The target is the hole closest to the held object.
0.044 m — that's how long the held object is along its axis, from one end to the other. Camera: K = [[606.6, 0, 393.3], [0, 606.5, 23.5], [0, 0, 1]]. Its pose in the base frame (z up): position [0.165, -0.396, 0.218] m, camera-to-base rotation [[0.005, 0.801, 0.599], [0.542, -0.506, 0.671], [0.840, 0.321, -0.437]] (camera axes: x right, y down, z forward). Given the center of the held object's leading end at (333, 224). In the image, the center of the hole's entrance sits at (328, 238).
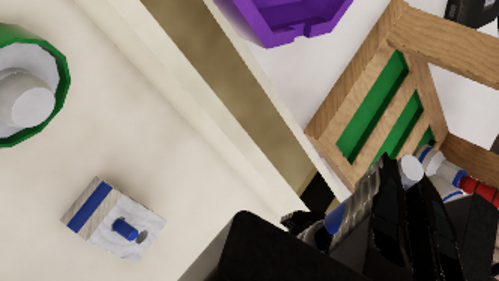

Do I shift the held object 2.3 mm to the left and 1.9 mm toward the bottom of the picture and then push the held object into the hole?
Not yet. That move goes the wrong way. Tilt the held object's rear end 10° to the left and 9° toward the bottom of the picture, pivoting on its leading end. Move the held object 2.3 mm to the right and 1.9 mm toward the bottom of the picture. Then guide it straight in.
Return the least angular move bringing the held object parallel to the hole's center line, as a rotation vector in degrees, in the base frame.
[7, -3, 12]
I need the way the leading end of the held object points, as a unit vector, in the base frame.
[0.79, -0.24, -0.56]
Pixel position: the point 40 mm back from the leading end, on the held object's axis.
(404, 173)
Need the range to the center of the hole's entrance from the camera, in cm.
22.9 cm
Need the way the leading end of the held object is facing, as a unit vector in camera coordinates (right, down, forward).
[-0.60, 0.58, 0.56]
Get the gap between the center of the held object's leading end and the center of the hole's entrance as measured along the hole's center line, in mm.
10.0 mm
